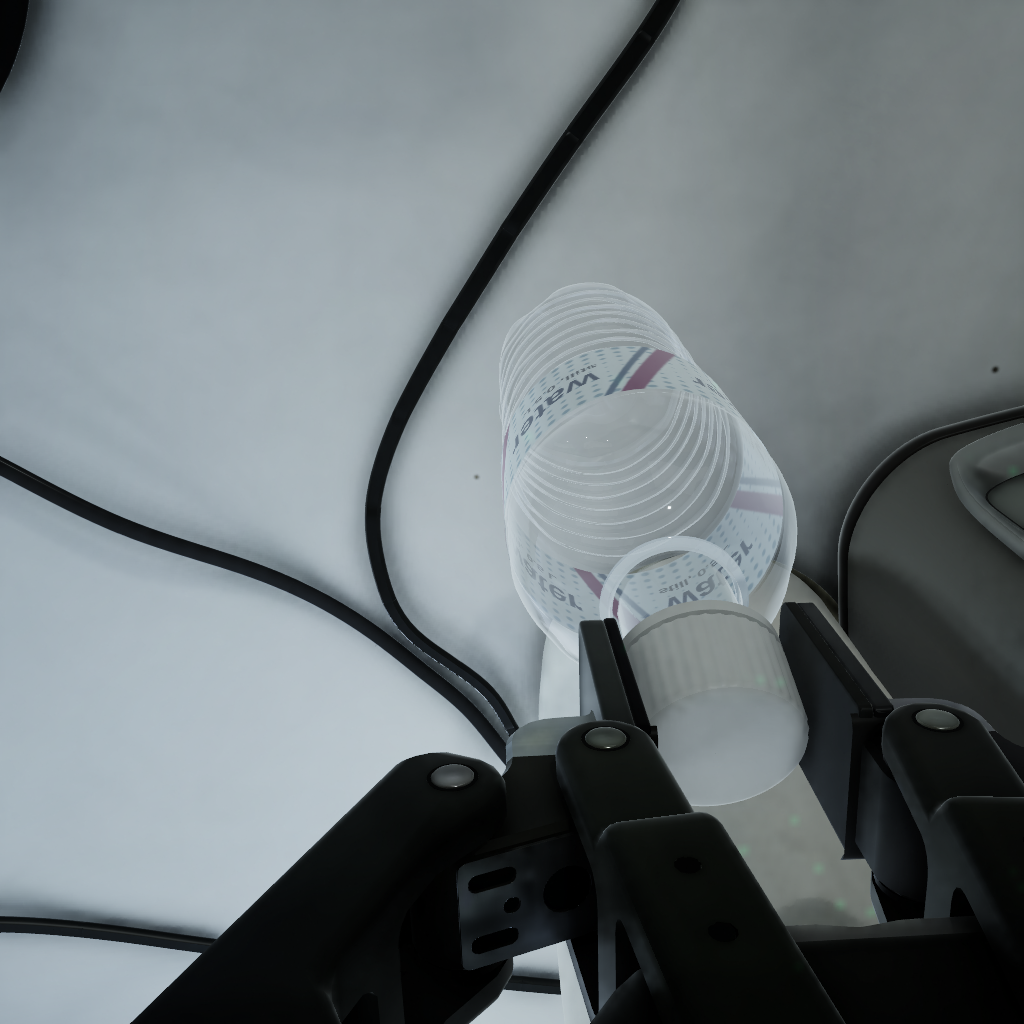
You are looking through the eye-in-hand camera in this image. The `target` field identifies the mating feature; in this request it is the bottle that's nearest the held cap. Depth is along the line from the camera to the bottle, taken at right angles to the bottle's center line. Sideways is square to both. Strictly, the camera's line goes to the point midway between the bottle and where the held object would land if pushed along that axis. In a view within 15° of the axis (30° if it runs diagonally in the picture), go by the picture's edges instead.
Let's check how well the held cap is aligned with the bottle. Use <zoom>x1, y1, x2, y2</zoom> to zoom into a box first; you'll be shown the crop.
<zoom>540, 430, 880, 770</zoom>
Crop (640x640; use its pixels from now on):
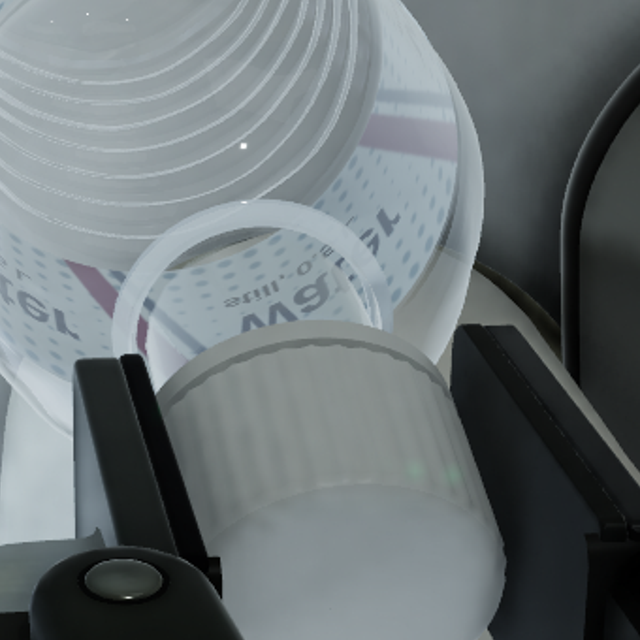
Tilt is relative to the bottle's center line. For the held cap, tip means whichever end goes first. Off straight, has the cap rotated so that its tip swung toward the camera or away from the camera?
Toward the camera
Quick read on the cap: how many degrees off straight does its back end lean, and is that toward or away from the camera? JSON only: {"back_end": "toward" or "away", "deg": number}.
{"back_end": "away", "deg": 13}
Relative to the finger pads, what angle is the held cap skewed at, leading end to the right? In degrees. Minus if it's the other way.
0
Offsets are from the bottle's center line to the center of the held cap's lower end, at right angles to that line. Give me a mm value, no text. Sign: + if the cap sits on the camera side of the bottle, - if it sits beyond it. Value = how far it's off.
6.7
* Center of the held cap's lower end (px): [294, 440]
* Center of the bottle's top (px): [282, 415]
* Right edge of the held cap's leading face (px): [451, 394]
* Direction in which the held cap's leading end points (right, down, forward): [-0.05, -0.59, 0.80]
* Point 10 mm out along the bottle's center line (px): [303, 472]
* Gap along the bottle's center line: 15.1 mm
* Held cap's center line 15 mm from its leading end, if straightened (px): [330, 540]
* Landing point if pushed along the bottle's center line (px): [262, 356]
